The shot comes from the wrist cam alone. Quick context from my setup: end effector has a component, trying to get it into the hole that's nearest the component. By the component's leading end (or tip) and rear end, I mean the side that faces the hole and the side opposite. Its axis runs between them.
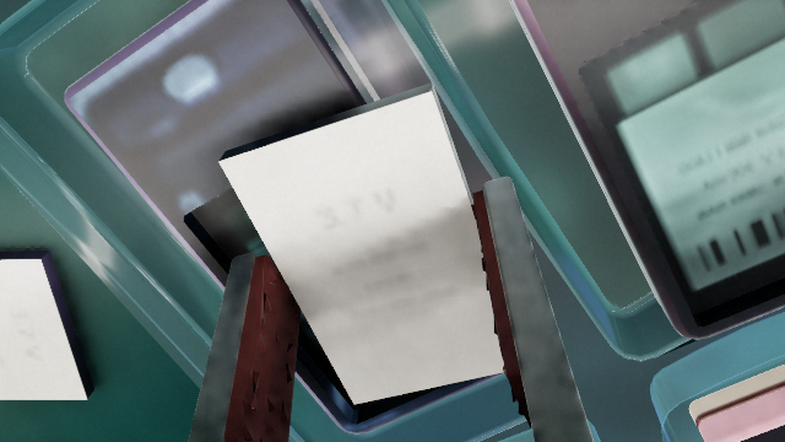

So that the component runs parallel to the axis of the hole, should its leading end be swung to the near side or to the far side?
far side
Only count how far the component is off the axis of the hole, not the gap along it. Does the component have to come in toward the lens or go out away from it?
out
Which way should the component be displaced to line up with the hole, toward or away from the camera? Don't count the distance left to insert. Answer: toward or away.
away
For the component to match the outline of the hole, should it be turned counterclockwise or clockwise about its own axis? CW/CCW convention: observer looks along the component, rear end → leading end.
counterclockwise
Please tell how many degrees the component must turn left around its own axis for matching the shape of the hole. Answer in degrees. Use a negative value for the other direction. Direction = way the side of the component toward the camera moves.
12
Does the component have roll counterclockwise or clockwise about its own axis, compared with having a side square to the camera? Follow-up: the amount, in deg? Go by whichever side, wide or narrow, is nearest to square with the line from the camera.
counterclockwise, 26 deg
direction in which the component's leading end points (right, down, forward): [0.06, -0.52, 0.85]
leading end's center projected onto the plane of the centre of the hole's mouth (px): (389, 245)
